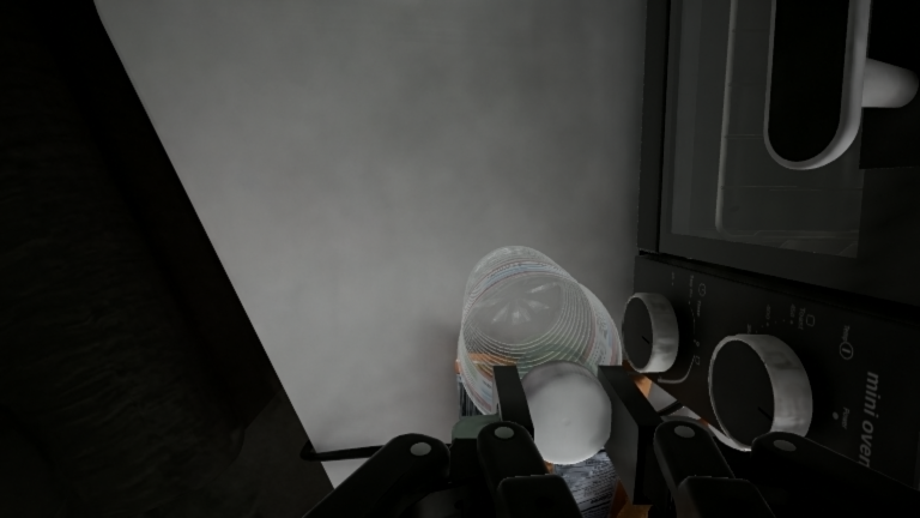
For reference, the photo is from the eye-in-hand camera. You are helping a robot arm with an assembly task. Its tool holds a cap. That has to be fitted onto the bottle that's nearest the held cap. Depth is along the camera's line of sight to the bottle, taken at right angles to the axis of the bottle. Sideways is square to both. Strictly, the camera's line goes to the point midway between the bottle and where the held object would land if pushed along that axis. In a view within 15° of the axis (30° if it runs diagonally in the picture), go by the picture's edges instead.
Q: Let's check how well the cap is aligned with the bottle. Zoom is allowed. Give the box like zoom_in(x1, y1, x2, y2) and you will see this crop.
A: zoom_in(470, 280, 630, 440)
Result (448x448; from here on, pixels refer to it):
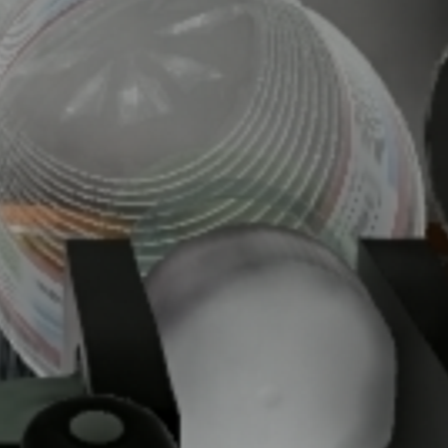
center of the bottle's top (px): (231, 302)
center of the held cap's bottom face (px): (248, 346)
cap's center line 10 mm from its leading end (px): (268, 391)
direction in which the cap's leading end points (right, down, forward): [-0.02, -0.18, 0.98]
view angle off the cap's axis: 27.5 degrees
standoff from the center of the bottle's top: 13 mm
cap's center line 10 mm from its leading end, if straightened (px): (264, 385)
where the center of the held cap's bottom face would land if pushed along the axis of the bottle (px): (230, 302)
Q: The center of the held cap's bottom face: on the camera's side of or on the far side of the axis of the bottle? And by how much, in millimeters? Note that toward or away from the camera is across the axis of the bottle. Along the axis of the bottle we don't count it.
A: 0 mm
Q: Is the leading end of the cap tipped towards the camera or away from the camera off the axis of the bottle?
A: towards
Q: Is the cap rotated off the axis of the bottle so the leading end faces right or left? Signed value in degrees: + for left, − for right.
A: 1.1
